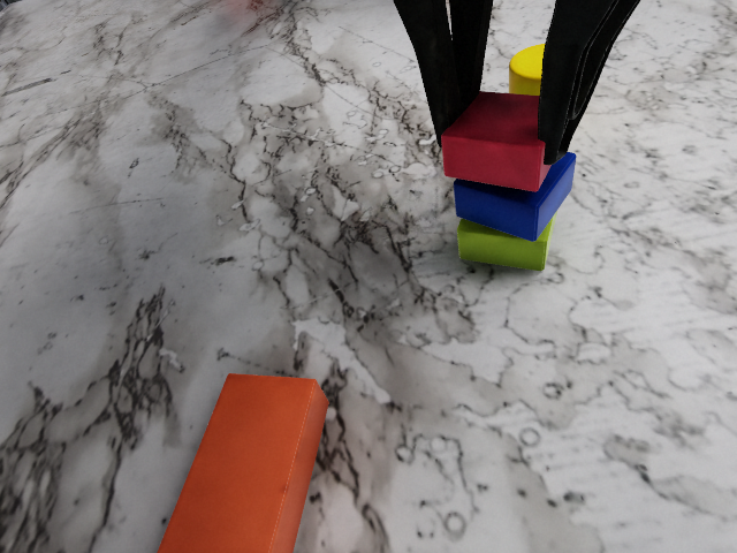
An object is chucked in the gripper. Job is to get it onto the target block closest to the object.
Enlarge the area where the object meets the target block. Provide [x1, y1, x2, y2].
[330, 30, 590, 290]
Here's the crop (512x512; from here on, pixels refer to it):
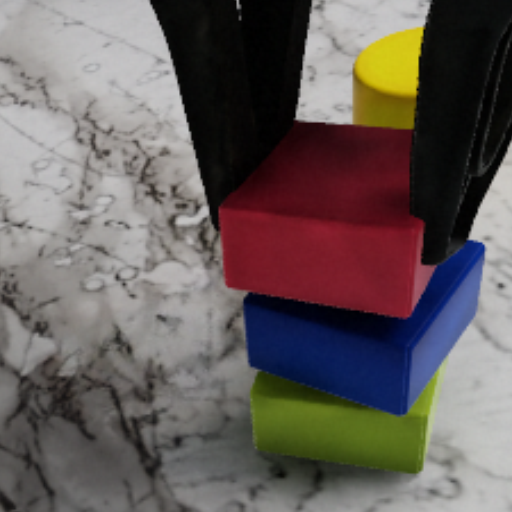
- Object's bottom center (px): (343, 254)
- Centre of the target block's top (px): (362, 271)
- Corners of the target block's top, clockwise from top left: (323, 203), (490, 240), (410, 351), (237, 300)
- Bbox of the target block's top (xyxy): [237, 203, 490, 351]
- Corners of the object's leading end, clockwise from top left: (289, 198), (463, 218), (409, 321), (222, 289)
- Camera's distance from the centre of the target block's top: 16.9 cm
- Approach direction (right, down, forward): [0.20, 0.64, 0.74]
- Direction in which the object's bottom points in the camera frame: [0.18, 0.69, 0.70]
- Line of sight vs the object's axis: 57 deg
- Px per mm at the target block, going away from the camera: 3.7
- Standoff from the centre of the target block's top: 0.28 cm
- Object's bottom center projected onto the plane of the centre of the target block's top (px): (343, 267)
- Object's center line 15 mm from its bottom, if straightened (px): (344, 174)
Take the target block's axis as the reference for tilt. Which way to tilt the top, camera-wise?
Toward the camera.
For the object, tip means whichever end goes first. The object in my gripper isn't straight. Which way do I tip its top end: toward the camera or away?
Toward the camera.
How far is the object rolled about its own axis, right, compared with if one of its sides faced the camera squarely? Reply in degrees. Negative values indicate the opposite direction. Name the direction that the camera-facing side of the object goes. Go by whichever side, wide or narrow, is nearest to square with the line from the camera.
-19
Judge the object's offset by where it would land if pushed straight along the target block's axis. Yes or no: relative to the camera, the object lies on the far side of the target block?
Yes
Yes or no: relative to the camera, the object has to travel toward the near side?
Yes
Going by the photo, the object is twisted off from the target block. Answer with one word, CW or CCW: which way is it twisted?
CCW
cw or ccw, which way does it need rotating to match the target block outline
cw
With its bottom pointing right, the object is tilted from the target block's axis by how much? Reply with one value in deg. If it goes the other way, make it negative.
-1
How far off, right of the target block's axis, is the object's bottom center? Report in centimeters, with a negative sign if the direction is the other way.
-0.31
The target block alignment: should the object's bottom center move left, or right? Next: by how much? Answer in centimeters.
Right, 0.31 cm
